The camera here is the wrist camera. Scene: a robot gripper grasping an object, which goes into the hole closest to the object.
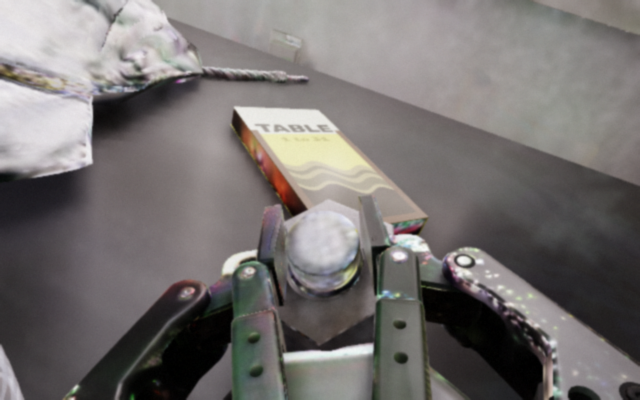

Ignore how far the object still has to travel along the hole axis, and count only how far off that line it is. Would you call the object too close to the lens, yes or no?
Yes

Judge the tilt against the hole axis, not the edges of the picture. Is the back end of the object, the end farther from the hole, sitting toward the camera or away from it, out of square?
Toward the camera

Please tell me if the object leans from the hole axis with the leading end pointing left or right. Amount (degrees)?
Left, 4.4°

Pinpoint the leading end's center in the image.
[325, 262]

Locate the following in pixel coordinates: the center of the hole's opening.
[324, 262]

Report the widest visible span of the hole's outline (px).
80 px

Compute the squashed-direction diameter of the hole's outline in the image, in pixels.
69 px

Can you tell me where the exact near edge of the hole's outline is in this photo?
[336, 297]

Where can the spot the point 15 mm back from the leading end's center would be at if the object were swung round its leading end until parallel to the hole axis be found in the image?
[318, 244]

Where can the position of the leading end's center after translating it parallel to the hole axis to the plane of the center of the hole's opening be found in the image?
[326, 265]
